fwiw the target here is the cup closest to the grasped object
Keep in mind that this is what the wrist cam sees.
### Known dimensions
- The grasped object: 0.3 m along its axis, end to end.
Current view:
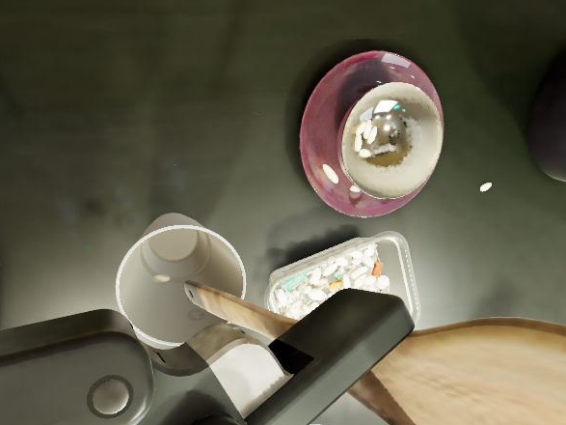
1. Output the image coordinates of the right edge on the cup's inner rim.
[242, 274]

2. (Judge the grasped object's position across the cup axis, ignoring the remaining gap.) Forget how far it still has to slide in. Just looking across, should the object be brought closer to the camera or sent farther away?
farther away

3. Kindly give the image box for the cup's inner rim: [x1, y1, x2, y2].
[118, 228, 243, 343]

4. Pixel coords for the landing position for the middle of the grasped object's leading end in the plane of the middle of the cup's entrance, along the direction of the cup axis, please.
[187, 282]

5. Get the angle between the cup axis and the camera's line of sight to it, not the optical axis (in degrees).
20°

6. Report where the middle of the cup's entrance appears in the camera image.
[183, 288]

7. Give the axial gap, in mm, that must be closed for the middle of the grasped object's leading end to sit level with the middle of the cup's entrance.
19.8 mm

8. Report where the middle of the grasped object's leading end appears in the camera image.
[190, 291]

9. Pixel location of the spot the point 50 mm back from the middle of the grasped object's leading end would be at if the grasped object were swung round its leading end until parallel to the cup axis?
[197, 320]

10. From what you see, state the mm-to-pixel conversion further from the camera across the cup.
1.2

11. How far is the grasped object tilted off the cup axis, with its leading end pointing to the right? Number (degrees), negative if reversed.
-11

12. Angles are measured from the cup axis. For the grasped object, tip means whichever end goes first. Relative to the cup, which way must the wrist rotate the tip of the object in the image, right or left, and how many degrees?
Right, 11 degrees

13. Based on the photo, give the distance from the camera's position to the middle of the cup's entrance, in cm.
31.9 cm

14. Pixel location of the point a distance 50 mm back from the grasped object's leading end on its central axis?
[208, 300]

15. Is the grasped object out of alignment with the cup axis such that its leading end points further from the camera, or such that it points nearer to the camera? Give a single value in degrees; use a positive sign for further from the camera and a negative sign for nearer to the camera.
12

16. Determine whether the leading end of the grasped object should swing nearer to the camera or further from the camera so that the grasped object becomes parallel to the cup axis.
Nearer
